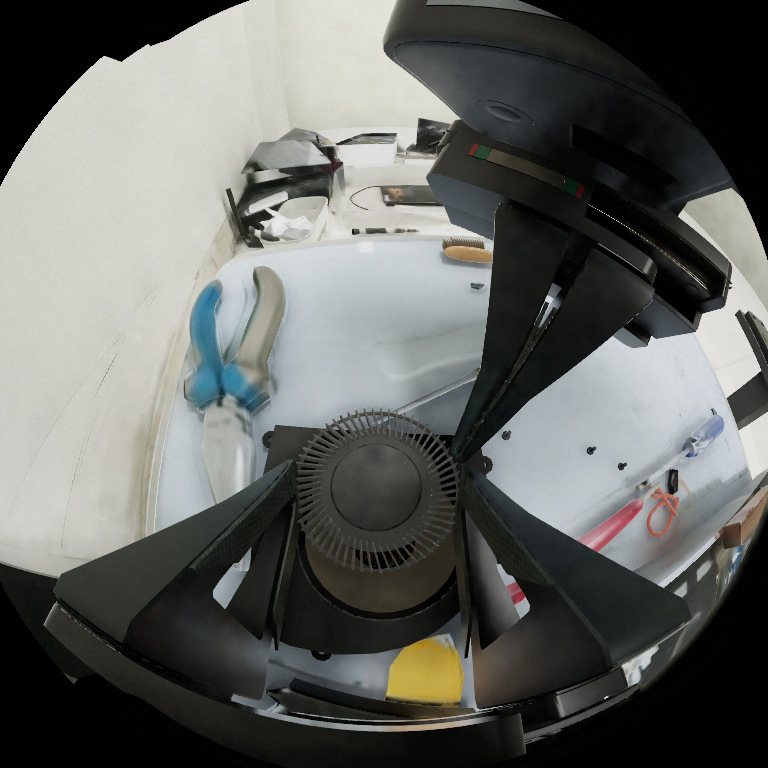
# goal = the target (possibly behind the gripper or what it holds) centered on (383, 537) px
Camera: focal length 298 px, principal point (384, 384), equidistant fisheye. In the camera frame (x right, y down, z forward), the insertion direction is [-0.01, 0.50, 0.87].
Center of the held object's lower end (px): (376, 488)
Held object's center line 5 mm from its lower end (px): (376, 486)
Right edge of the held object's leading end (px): (459, 486)
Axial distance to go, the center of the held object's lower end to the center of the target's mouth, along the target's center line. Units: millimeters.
Hard to tell when looking along the axis: probably 0 to 5 mm. A look from the side would settle it.
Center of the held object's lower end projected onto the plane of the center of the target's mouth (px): (376, 489)
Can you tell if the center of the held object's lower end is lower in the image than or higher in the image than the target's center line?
Higher
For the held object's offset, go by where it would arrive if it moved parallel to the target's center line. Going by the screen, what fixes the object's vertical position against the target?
Bring it lower
